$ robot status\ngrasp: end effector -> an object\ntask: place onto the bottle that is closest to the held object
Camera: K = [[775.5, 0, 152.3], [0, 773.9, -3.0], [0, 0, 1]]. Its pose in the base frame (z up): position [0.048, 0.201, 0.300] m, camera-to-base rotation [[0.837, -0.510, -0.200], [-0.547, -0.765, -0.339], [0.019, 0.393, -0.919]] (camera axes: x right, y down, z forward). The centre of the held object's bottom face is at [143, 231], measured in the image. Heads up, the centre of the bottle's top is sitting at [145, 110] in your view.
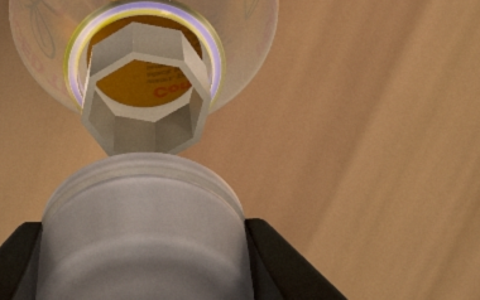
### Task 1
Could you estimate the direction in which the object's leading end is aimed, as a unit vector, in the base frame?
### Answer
[0.04, 0.08, -1.00]
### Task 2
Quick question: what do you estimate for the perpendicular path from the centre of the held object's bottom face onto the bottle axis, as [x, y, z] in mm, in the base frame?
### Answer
[1.8, 1.5, 0.0]
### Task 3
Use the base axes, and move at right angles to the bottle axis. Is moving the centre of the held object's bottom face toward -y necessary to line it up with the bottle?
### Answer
no
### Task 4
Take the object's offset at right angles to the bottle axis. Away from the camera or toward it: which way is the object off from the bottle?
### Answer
away
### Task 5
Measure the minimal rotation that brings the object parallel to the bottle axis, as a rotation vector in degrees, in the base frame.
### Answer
[-5, 2, 0]
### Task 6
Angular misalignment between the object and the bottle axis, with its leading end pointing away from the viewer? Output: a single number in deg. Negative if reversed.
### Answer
-5
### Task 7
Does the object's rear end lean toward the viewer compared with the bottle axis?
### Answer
no
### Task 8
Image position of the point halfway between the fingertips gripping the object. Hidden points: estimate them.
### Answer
[143, 254]
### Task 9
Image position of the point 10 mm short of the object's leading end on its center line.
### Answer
[144, 287]
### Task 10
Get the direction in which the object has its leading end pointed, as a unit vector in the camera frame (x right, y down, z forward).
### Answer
[-0.03, -0.48, 0.88]
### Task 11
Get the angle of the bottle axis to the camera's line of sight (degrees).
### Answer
31°
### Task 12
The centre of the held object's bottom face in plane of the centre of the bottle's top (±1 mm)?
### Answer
no
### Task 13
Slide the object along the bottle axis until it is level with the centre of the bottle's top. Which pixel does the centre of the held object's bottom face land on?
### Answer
[141, 121]
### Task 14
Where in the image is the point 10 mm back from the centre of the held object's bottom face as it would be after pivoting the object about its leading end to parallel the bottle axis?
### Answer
[143, 281]
